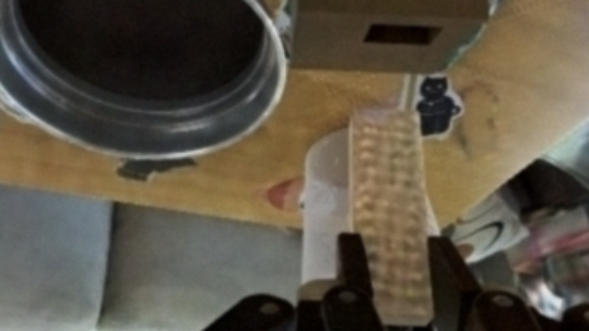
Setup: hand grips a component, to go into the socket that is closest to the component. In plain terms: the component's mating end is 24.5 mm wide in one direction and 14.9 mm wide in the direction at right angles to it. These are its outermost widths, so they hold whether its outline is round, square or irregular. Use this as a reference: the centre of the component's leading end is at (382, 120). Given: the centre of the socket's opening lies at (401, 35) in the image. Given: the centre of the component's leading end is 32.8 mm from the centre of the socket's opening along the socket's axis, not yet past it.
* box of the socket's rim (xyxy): [362, 23, 444, 45]
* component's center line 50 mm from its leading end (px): (388, 245)
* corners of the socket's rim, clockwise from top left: (371, 23), (444, 27), (429, 45), (362, 42)
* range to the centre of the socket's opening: 21.0 cm
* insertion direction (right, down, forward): [0.02, -0.99, 0.12]
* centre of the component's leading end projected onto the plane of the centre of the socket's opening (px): (382, 36)
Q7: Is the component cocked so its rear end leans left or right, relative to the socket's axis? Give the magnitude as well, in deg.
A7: right, 2 degrees
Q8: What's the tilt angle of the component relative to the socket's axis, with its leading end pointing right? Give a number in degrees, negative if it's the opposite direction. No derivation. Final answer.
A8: -2
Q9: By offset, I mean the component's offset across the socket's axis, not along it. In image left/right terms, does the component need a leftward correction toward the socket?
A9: No
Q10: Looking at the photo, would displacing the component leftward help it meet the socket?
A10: No
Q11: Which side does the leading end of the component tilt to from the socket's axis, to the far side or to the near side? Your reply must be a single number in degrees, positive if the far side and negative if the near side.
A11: +20
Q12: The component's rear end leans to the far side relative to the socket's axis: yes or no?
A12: no
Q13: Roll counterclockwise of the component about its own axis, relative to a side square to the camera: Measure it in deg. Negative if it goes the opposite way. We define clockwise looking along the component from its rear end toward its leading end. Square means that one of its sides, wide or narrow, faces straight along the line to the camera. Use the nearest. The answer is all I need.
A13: -9
